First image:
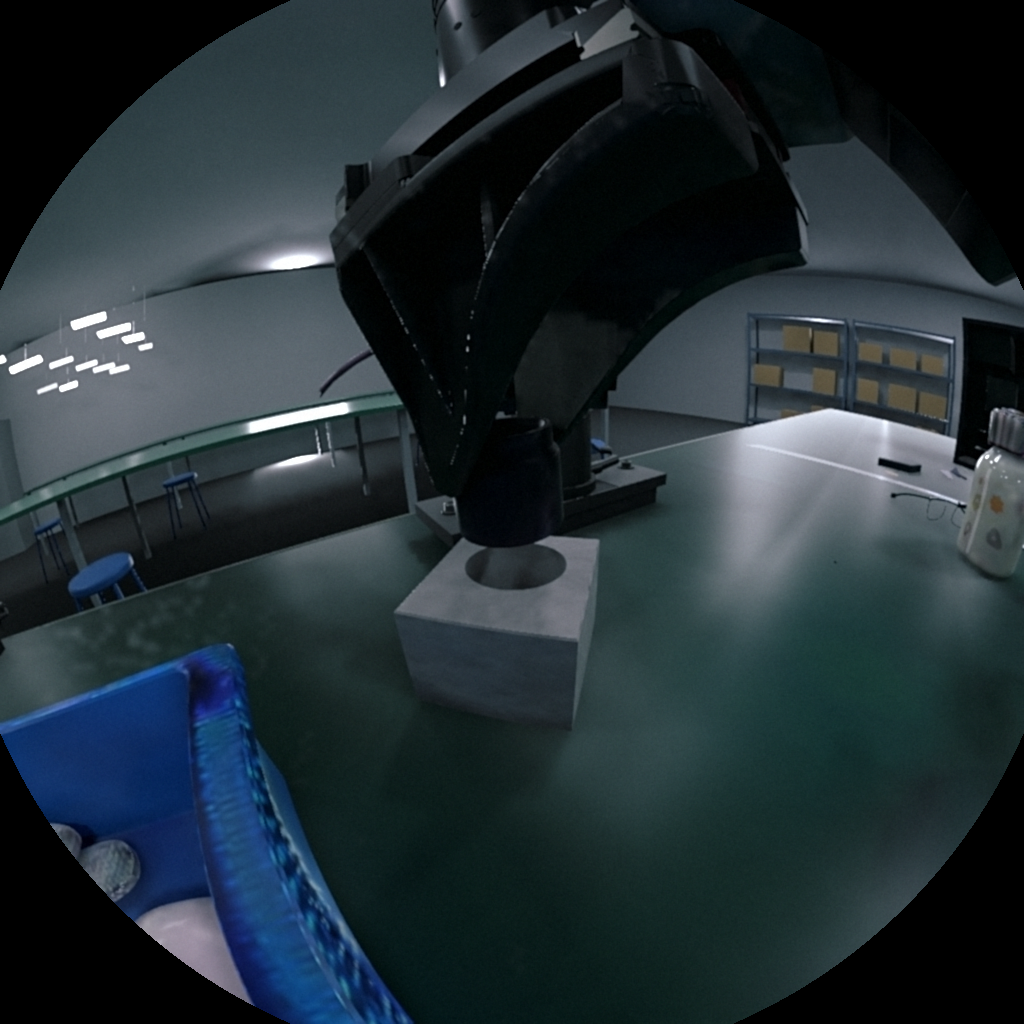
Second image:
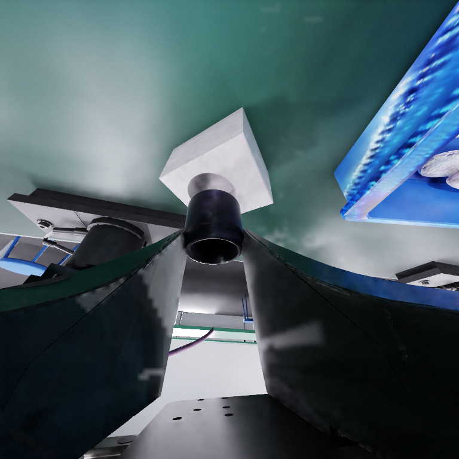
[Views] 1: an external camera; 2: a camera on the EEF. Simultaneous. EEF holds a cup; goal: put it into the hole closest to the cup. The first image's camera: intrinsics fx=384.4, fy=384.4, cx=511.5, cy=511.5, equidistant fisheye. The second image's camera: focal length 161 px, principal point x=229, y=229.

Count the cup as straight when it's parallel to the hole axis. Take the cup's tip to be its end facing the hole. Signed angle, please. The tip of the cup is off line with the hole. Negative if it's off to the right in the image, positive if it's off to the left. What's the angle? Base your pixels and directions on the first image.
-4.2°
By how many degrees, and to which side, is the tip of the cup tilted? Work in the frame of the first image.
4.2° to the right
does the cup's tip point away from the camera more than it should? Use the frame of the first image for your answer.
yes
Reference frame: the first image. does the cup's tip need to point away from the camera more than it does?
no
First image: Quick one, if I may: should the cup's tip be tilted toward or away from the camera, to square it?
Toward
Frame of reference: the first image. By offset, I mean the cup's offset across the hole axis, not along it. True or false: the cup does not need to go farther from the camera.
False
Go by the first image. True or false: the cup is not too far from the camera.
True
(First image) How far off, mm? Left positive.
1 mm
